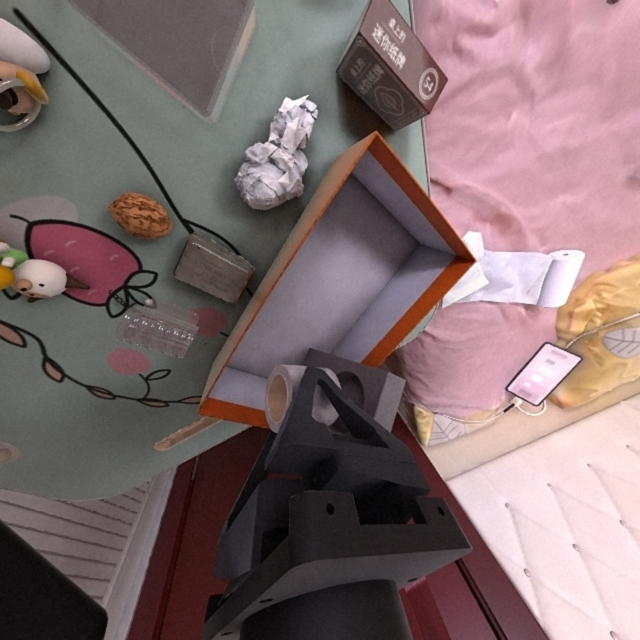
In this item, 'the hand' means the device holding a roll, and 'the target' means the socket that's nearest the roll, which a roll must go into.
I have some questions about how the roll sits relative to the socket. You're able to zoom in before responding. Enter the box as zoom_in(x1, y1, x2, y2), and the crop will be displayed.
zoom_in(270, 340, 400, 470)
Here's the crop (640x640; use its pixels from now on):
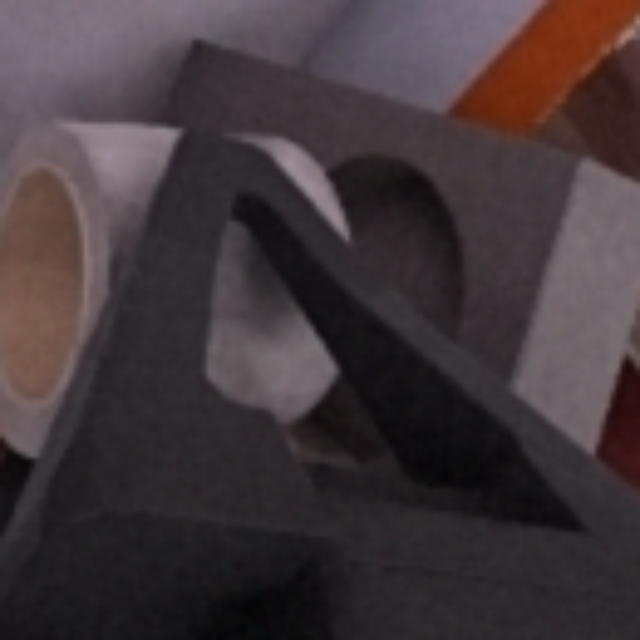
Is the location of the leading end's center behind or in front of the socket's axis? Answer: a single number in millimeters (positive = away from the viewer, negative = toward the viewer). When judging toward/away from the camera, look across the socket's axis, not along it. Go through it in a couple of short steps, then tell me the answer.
Leading end at (266, 273), socket at (350, 298)
Gap along the axis ≈ 16.8 mm
Pushed straight in, it lands at (338, 296)
Its miss has a component of 12.5 px away from the viewer
Scale that way ≈ 3.83 px/mm
Offset = 12.5 / 3.83 = 3.3 mm
Answer: +3.3
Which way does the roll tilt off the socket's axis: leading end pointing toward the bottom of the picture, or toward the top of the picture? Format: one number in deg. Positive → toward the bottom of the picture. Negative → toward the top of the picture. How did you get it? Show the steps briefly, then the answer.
Leading end at (266, 273)
30 mm back along its center line: (111, 278)
If it were straight, that would be at (118, 228)
The difference has a component of 50.6 px toward the bottom of the picture
At about 6.92 px/mm, that's 50.6 / 6.92 = 7.3 mm
Its back end leans asin(7.3 / 30) = 14° that way, so its leading end points toward the top of the picture
Answer: -14
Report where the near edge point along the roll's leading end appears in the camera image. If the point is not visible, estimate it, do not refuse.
(357, 301)
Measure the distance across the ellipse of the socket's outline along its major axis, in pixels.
314
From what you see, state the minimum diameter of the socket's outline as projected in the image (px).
202
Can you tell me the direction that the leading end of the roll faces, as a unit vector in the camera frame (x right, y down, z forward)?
[0.80, 0.19, 0.56]
